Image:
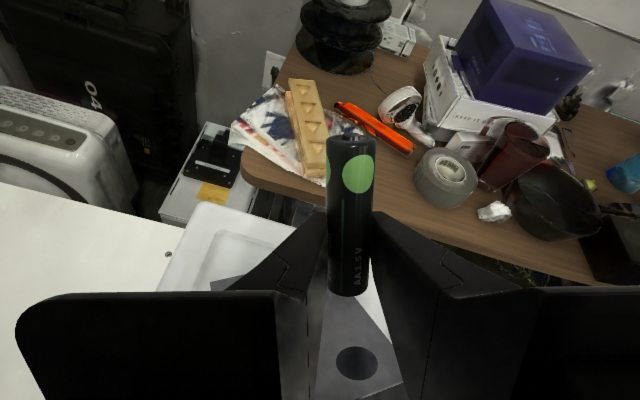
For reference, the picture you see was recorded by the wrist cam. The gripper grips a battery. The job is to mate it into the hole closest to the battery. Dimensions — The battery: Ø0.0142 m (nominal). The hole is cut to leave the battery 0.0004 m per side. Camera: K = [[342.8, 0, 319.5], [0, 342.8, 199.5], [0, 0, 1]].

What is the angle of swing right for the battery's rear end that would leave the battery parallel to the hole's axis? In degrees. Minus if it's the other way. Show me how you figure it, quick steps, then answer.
Leading end at [346, 284]
50 mm back along its center line: [350, 136]
If it were straight, that would be at [350, 136]
The difference has a component of 0.6 px right
At about 3.57 px/mm, that's 0.6 / 3.57 = 0.2 mm
Its rear end leans asin(0.2 / 50) = 0° that way
Final answer: 0
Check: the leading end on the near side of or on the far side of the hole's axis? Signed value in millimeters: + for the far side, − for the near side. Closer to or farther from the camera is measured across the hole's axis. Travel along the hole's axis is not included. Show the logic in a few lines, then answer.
Leading end at [346, 284], hole at [356, 362]
Gap along the axis ≈ 30.4 mm
Pushed straight in, it lands at [345, 353]
Its miss has a component of 7.6 px to the far side
Scale that way ≈ 2.19 px/mm
Offset = 7.6 / 2.19 = 3.5 mm
Final answer: 3.5
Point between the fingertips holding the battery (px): [344, 227]
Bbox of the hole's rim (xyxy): [335, 346, 377, 380]
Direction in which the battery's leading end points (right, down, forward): [0.01, 0.93, 0.37]
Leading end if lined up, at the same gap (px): [359, 292]
